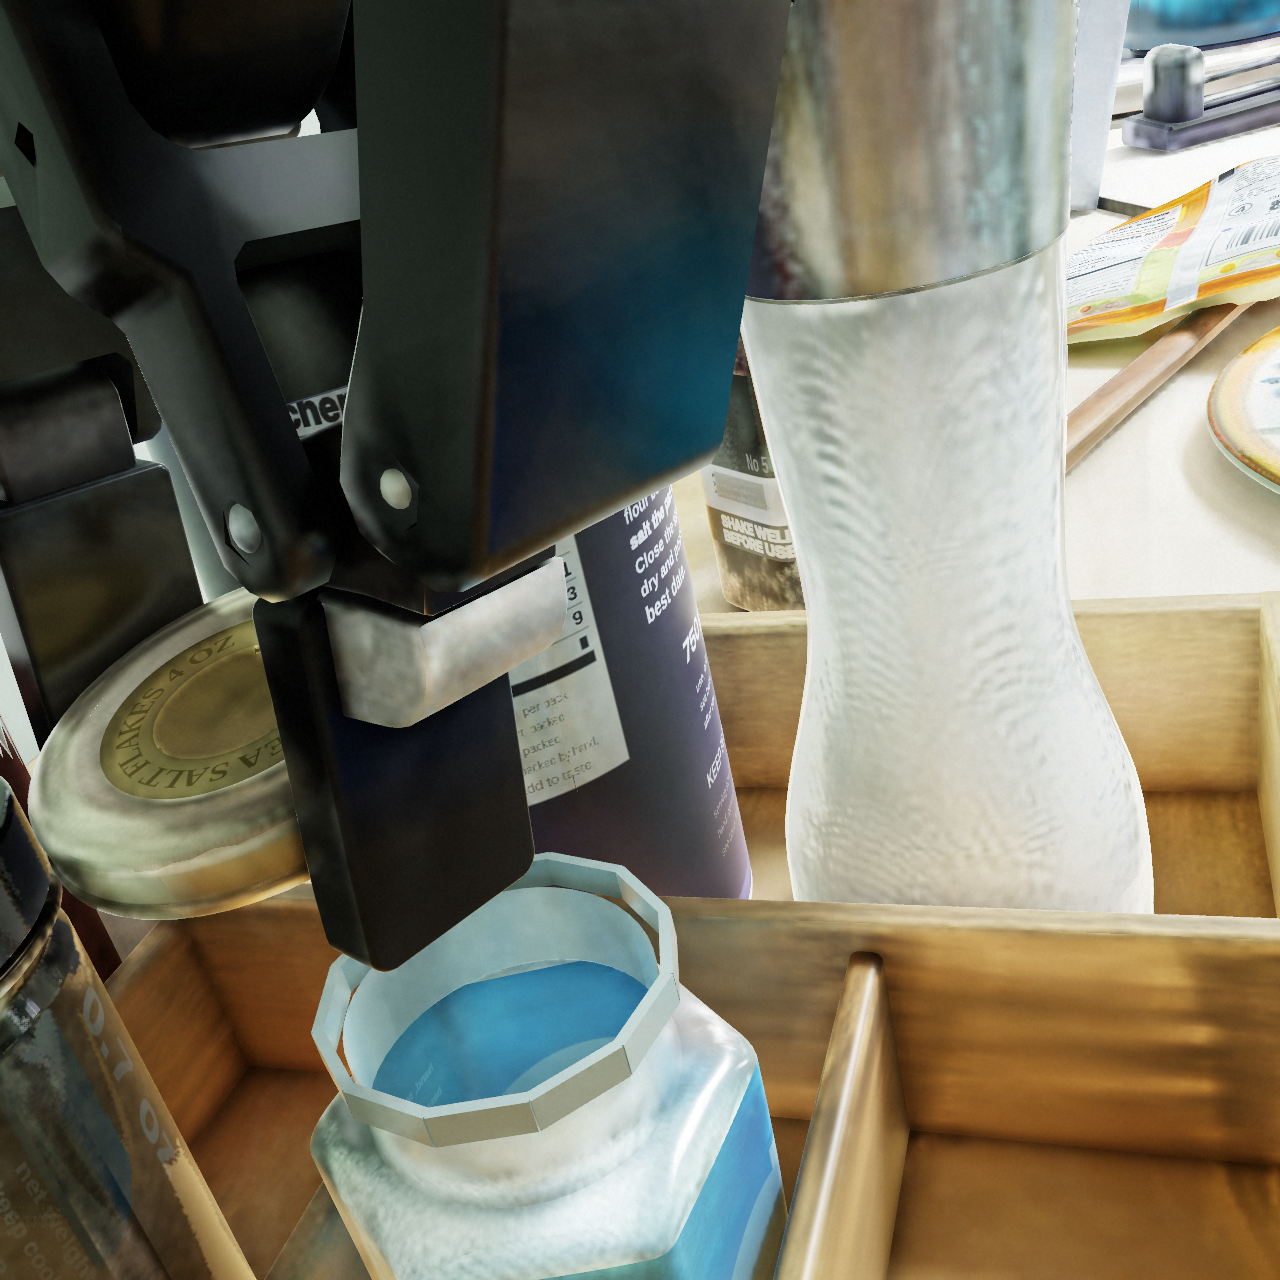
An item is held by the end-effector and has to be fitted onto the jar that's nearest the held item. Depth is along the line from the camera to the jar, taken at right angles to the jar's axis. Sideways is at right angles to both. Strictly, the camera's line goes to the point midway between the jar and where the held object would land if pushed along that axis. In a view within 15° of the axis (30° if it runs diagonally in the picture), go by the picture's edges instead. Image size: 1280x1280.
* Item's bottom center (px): (274, 741)
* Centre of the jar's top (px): (494, 969)
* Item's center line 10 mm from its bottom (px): (232, 671)
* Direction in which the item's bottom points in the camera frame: [0.28, 0.78, 0.56]
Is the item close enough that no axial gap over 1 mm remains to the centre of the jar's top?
No
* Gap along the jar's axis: 31.9 mm
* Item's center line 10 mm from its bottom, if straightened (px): (243, 662)
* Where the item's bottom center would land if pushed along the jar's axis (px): (361, 963)
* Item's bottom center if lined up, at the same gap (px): (417, 739)
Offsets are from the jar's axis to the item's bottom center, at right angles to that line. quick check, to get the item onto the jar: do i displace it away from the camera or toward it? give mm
toward the camera, 10.7 mm
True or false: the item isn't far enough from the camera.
False
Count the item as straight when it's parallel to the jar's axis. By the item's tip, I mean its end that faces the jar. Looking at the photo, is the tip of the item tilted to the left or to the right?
To the right.
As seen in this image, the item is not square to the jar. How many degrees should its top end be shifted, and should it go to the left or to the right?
7 degrees, to the right
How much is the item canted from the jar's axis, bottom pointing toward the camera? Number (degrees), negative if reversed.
-6
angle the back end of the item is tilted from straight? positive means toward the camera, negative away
+6°
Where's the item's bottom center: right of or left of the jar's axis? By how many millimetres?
14.0 mm left
